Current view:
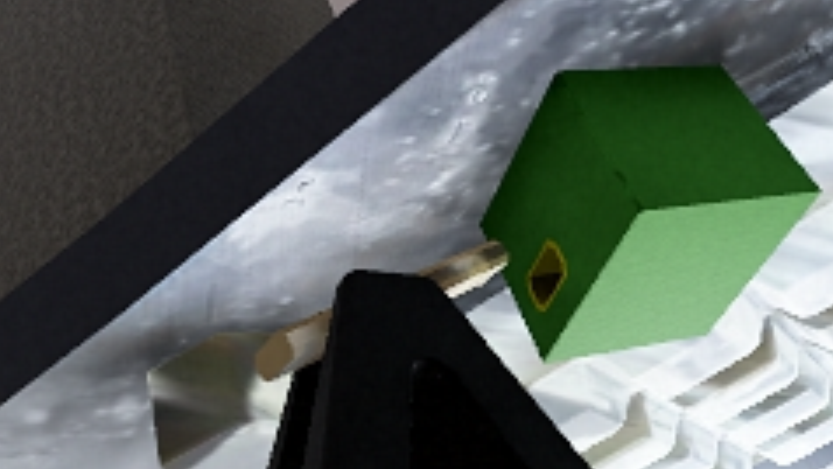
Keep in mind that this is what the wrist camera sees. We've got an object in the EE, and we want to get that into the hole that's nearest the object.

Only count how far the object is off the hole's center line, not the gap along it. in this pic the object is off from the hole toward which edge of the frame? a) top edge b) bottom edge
a
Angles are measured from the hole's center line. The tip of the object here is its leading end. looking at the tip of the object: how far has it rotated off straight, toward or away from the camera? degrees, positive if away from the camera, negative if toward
+19.8°
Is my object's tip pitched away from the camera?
Yes.
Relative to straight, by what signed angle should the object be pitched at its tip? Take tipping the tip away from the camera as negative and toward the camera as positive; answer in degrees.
+19.8°
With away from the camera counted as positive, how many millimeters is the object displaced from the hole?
-5.7 mm
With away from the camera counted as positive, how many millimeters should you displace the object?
5.7 mm
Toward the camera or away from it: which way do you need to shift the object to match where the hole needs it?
Away
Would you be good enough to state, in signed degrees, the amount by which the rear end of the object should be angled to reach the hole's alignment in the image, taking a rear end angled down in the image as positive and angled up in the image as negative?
-11.1°
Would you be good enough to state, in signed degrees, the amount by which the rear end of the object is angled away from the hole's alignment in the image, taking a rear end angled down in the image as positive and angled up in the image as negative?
+11.1°
